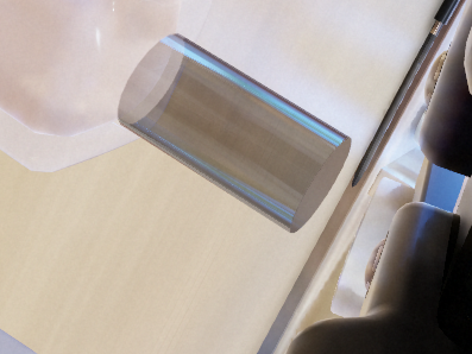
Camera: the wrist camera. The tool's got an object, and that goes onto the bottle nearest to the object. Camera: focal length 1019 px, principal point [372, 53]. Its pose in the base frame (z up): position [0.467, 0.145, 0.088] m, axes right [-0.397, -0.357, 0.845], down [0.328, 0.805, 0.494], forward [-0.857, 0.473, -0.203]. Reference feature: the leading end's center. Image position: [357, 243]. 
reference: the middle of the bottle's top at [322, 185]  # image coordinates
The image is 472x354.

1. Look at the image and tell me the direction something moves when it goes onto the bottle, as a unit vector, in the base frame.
[0.00, 0.00, -1.00]
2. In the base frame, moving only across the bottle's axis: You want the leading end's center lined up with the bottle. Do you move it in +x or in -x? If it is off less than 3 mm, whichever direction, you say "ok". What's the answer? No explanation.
ok
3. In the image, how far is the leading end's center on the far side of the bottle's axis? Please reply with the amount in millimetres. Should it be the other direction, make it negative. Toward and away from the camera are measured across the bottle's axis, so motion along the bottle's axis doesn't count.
4.8
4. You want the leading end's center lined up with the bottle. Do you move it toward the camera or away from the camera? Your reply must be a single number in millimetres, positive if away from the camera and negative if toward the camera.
-4.8
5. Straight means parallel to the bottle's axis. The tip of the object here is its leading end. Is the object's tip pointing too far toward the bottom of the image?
Yes
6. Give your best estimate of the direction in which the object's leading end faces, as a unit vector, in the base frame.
[0.14, 0.11, -0.98]
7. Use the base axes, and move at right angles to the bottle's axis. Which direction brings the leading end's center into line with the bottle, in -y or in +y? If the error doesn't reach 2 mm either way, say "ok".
-y
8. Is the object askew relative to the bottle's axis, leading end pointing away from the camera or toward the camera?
Toward
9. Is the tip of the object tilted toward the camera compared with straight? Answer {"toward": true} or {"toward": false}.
{"toward": true}
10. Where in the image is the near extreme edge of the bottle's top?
[313, 179]
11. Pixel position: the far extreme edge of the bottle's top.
[329, 191]
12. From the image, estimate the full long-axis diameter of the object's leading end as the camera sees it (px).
145 px
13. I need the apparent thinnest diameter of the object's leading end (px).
11 px
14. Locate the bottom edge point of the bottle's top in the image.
[291, 234]
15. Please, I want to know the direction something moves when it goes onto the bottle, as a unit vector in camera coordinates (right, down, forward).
[-0.85, -0.49, 0.20]
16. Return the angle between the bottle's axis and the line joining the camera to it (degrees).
80 degrees
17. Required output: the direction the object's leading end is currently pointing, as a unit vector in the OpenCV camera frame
[-0.93, -0.35, 0.13]
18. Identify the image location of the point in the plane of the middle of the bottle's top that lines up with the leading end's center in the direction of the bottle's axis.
[312, 214]
